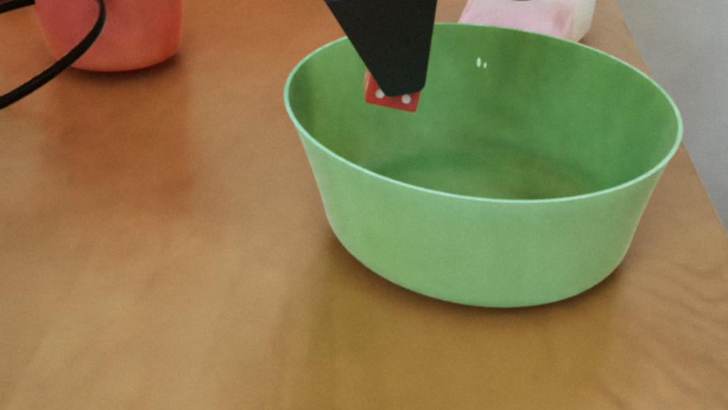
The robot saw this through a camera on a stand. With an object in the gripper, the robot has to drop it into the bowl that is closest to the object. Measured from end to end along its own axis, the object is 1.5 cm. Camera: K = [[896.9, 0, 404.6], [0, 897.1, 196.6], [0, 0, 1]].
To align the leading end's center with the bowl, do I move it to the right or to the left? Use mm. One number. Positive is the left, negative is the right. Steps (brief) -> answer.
Leading end at (388, 98), bowl at (481, 96)
Gap along the axis ≈ 7.7 mm
Pushed straight in, it lands at (387, 122)
Its miss has a component of 91.7 px to the left
Scale that way ≈ 3.4 px/mm
Offset = 91.7 / 3.4 = 27.0 mm
Answer: -27.0
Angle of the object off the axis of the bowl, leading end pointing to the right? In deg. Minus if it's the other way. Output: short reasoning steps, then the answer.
Leading end at (388, 98)
10 mm back along its center line: (397, 65)
If it were straight, that would be at (390, 65)
The difference has a component of 6.6 px to the right
At about 3.64 px/mm, that's 6.6 / 3.64 = 1.8 mm
Its upper end leans asin(1.8 / 10) = 10° that way, so its leading end points to the left
Answer: -10
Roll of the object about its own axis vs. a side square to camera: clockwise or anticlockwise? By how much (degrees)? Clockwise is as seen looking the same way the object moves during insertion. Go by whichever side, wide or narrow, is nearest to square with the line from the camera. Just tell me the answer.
9° anticlockwise
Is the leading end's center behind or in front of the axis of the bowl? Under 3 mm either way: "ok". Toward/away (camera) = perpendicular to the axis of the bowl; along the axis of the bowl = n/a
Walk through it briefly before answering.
Leading end at (388, 98), bowl at (481, 96)
Gap along the axis ≈ 7.7 mm
Pushed straight in, it lands at (387, 122)
Its miss has a component of 33.6 px toward the viewer
Scale that way ≈ 1.51 px/mm
Offset = 33.6 / 1.51 = 22.3 mm
Answer: in front
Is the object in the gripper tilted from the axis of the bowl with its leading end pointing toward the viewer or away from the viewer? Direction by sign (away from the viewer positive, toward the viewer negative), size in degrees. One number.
-5
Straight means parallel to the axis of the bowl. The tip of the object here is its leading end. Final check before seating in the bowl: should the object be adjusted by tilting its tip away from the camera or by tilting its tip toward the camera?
It should be adjusted by tilting its tip 5° away from the camera.
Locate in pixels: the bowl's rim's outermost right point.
(675, 112)
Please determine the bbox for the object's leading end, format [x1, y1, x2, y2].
[362, 82, 415, 113]
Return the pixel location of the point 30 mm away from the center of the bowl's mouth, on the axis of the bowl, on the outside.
(492, 2)
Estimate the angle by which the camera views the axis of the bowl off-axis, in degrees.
65
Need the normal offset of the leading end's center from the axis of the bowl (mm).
35.0
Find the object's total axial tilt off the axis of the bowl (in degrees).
11
